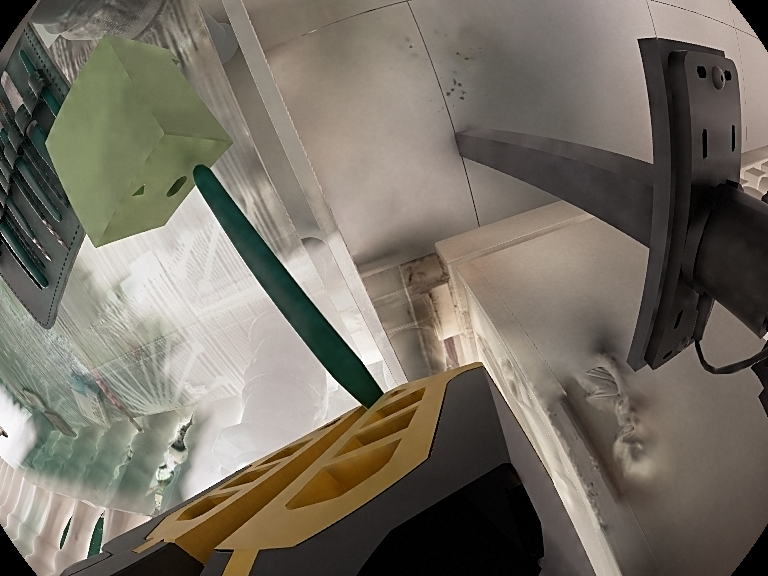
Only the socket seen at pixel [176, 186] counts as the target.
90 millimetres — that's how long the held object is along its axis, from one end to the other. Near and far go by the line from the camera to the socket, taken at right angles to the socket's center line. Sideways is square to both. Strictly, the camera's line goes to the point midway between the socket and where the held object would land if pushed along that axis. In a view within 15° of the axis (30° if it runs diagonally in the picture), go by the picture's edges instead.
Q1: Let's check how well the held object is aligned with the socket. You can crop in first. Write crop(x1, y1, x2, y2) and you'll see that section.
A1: crop(140, 110, 320, 290)
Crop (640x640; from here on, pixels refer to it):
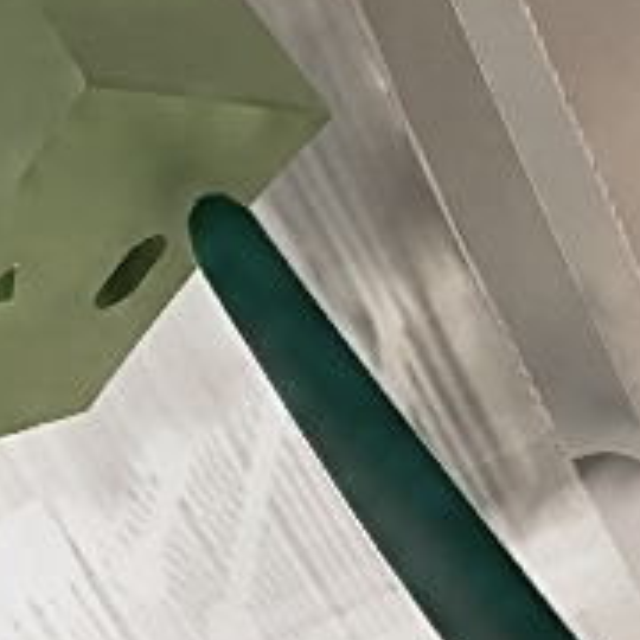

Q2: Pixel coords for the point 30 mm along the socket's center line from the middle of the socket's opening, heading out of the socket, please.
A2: [363, 580]

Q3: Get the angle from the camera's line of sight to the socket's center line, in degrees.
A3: 66°

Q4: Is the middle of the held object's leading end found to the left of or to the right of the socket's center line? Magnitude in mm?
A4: Right, 7.1 mm

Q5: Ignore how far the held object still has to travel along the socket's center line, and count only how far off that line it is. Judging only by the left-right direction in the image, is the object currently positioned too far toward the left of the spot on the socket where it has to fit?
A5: No

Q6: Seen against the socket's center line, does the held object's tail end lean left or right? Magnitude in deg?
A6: Left, 3°

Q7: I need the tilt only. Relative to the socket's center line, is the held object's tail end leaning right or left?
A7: Left

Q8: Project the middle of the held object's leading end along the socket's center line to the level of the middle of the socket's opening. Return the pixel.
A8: [187, 182]

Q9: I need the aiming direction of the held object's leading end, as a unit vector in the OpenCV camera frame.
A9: [-0.59, -0.79, -0.17]

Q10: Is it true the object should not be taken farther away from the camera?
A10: No

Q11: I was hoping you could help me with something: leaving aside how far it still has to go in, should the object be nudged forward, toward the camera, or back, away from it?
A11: back

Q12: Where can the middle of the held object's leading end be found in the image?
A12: [203, 203]

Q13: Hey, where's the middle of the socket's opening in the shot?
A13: [130, 272]

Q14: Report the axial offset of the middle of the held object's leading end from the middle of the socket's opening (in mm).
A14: 2.2 mm

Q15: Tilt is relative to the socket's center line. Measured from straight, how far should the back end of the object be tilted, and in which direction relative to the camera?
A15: 4°, away from the camera

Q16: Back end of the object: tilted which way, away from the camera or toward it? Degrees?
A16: Toward the camera, 4°
